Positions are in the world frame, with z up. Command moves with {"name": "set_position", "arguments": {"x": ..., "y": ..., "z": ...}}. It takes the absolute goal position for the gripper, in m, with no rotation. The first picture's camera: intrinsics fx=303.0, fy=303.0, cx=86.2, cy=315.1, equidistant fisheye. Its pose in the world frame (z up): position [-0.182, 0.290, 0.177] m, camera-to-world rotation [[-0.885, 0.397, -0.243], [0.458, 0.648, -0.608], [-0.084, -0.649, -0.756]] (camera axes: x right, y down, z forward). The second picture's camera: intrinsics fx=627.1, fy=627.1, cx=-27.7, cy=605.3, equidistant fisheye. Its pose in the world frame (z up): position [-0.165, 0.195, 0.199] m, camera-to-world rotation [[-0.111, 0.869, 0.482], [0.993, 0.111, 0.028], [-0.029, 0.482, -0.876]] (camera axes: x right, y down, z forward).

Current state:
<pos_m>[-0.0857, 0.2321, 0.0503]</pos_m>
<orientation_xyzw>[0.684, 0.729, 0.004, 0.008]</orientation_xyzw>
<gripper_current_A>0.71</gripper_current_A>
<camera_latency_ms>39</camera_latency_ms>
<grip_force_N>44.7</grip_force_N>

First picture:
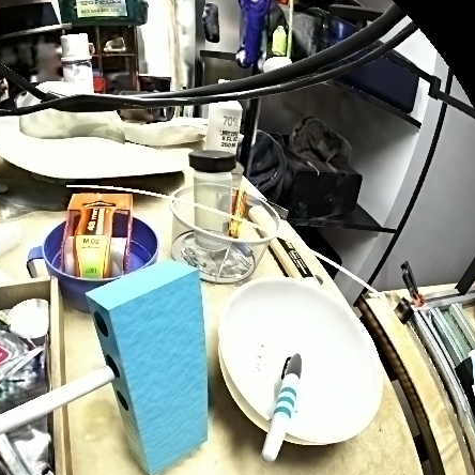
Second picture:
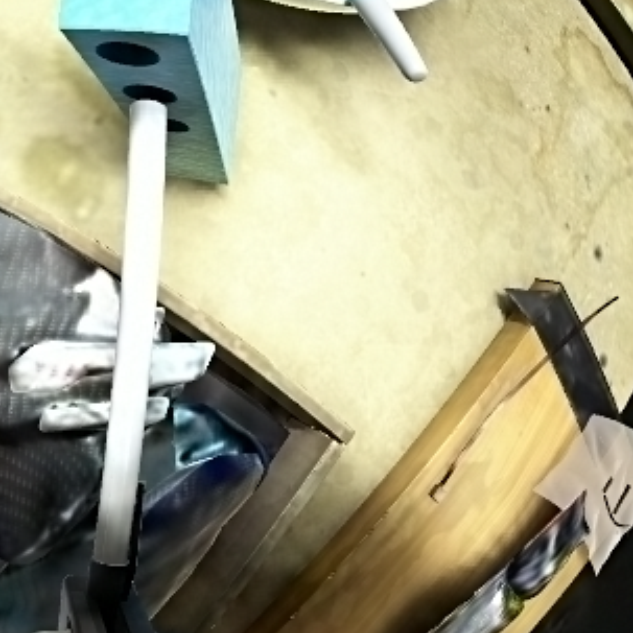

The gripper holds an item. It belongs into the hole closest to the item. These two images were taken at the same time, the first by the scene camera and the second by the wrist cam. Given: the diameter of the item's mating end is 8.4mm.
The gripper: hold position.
{"name": "set_position", "arguments": {"x": -0.0857, "y": 0.2321, "z": 0.0503}}
